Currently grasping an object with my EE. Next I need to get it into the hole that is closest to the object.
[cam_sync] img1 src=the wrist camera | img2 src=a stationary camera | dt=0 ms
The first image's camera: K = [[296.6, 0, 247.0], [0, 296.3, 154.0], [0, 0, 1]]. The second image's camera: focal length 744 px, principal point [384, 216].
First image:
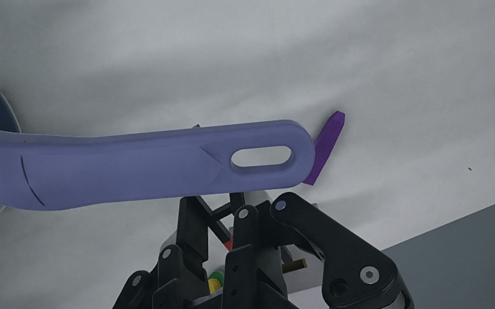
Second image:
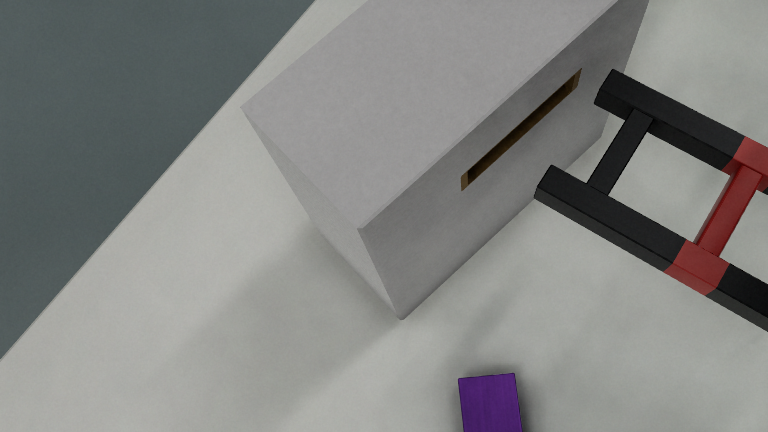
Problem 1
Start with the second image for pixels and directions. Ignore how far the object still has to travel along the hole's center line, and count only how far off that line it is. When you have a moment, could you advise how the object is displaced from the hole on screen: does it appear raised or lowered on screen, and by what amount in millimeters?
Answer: Raised, 6.7 mm
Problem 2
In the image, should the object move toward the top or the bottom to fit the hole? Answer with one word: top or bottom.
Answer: bottom
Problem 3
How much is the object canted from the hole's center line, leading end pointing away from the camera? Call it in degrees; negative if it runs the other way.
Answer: -8
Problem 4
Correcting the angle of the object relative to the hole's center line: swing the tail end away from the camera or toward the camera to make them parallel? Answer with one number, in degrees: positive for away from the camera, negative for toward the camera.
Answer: -8
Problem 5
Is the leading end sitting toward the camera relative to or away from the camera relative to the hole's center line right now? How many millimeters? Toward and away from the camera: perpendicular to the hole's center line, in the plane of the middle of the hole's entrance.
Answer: 1.7 mm toward
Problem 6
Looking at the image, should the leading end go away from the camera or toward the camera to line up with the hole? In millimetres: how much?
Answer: 1.7 mm away
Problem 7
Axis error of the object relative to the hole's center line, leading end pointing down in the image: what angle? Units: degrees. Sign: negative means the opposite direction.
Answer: +12
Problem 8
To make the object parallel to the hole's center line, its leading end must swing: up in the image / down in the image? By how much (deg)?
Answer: 12° up
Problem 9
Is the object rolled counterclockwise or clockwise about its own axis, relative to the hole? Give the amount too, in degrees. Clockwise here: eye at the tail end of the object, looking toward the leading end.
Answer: 1° clockwise
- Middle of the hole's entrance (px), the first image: [281, 269]
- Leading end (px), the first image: [272, 267]
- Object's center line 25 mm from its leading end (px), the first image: [254, 243]
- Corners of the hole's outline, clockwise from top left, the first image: [259, 270], [302, 259], [304, 267], [260, 279]
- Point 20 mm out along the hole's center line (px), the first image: [275, 250]
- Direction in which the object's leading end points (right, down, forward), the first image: [0.51, 0.77, 0.38]
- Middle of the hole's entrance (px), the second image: [521, 130]
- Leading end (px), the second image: [572, 132]
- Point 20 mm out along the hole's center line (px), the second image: [589, 189]
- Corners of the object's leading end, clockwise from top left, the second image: [612, 67], [605, 83], [532, 198], [536, 186]
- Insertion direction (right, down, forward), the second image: [-0.66, -0.67, 0.33]
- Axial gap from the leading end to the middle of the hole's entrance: 9.4 mm
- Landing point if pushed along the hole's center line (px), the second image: [540, 105]
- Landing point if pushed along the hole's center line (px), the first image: [275, 275]
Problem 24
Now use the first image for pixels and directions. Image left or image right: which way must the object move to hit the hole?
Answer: Image right
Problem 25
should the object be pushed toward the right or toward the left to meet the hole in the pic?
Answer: toward the right
